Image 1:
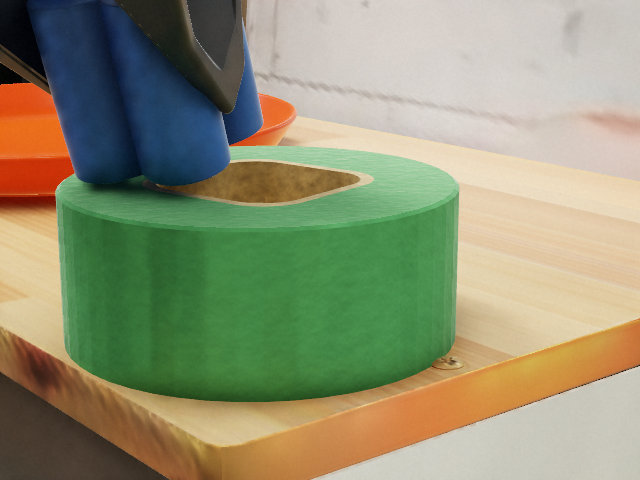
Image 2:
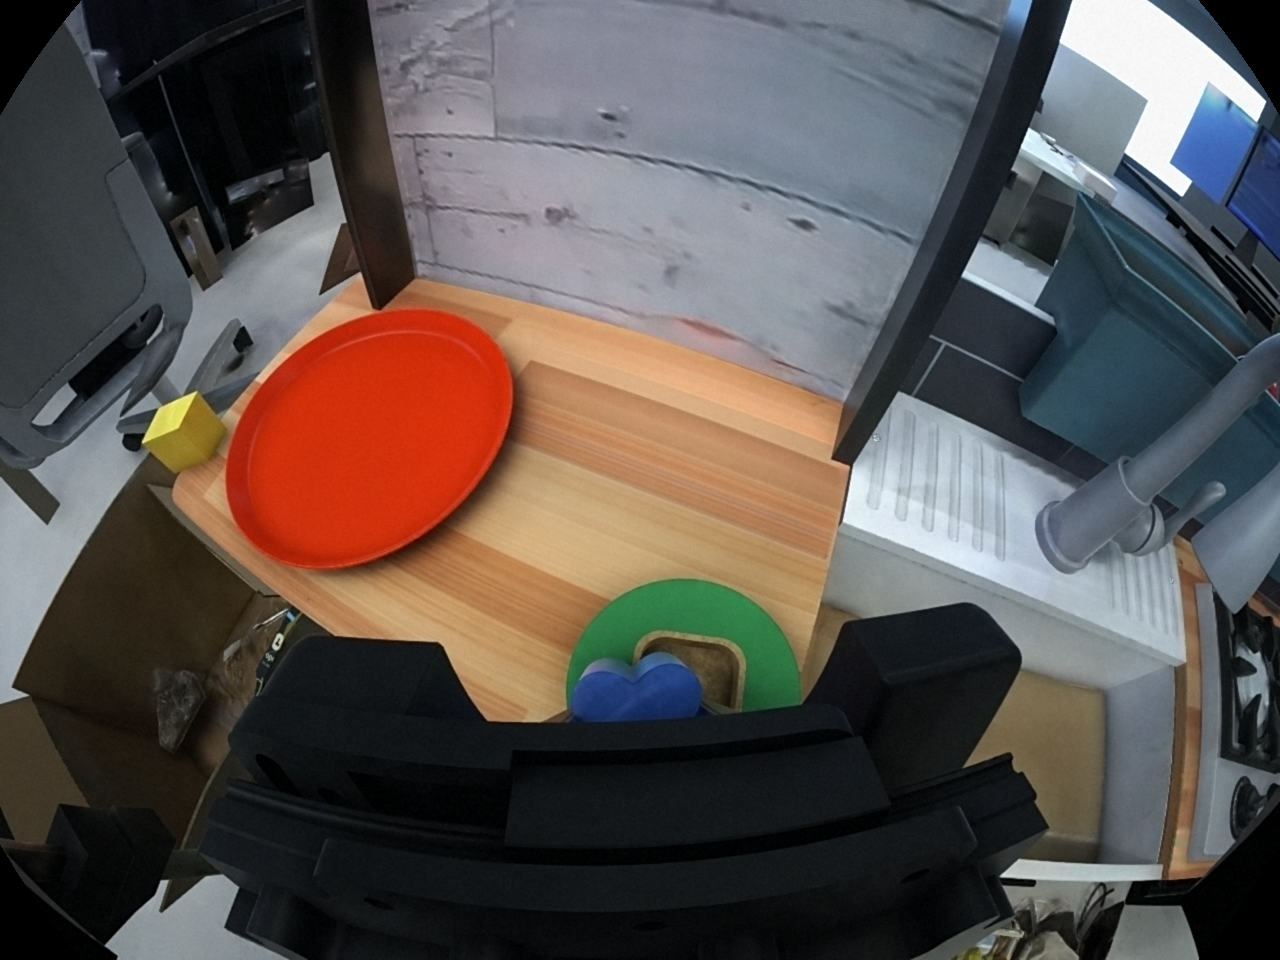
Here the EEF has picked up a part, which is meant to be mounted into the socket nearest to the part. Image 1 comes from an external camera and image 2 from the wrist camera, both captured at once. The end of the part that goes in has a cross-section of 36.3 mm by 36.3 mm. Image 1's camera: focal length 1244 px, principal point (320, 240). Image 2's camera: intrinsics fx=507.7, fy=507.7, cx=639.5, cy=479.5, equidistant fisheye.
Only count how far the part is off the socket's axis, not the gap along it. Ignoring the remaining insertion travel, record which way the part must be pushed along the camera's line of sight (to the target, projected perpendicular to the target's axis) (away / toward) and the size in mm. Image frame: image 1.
Toward, 4.5 mm
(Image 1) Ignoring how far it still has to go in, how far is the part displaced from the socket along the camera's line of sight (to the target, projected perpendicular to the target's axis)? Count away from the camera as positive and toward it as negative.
+4.5 mm
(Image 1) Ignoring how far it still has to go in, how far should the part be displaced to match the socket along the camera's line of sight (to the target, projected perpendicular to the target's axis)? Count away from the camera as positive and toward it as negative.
-4.5 mm
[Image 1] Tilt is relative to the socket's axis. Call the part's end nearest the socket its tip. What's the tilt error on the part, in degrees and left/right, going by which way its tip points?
10° right
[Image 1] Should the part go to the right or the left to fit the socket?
It should go to the right.
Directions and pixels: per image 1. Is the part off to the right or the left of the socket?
It's off to the left.
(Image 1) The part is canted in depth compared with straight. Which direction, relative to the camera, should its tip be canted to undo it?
Toward the camera
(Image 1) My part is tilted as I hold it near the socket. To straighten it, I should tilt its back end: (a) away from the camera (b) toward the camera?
a
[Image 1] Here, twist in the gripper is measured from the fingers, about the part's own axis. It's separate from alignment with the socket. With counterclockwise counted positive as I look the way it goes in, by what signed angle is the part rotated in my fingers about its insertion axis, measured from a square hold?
3°
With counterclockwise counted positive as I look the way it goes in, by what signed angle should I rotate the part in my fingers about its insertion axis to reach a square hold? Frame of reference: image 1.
-3°
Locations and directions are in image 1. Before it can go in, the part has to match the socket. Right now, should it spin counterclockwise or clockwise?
clockwise
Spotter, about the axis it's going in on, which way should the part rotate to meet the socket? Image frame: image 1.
Clockwise
